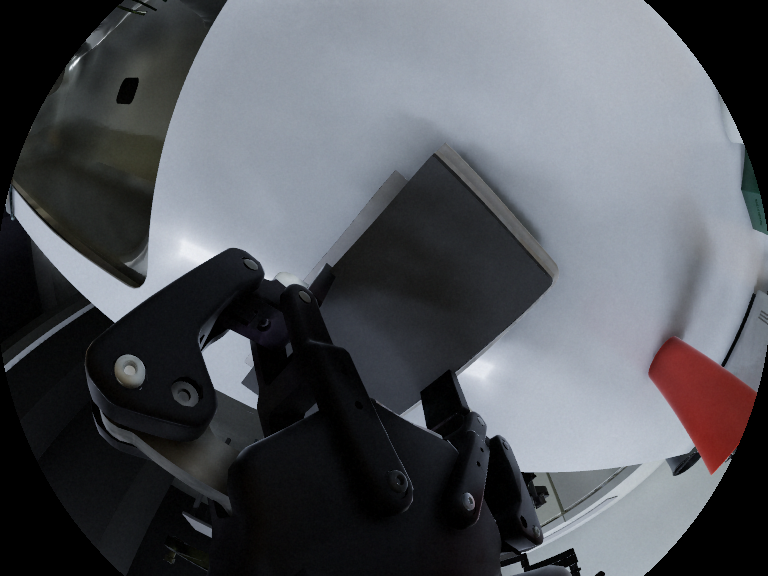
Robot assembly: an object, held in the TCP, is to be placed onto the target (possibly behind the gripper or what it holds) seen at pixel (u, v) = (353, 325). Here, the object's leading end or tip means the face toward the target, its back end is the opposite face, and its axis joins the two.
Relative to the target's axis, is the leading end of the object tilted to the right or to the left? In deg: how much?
Left, 1°
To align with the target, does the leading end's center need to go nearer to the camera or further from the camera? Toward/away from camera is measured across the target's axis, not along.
Further
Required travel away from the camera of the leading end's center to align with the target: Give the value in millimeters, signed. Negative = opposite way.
10.6
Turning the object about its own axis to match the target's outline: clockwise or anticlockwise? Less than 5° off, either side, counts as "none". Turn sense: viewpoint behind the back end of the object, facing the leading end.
none
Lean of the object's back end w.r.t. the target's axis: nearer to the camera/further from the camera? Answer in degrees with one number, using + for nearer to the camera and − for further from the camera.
1
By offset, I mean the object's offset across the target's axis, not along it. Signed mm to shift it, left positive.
25.8 mm
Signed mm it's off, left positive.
-25.8 mm
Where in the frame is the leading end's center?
[397, 328]
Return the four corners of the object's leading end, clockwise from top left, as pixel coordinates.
[448, 140], [558, 271], [363, 437], [253, 368]
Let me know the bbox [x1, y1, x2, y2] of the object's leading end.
[253, 140, 558, 437]
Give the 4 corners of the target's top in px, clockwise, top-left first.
[397, 165], [503, 269], [329, 420], [242, 363]
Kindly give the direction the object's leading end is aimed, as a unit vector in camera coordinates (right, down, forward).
[0.00, -0.36, 0.93]
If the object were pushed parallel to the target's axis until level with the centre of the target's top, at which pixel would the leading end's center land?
[396, 315]
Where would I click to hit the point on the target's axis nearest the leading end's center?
[350, 338]
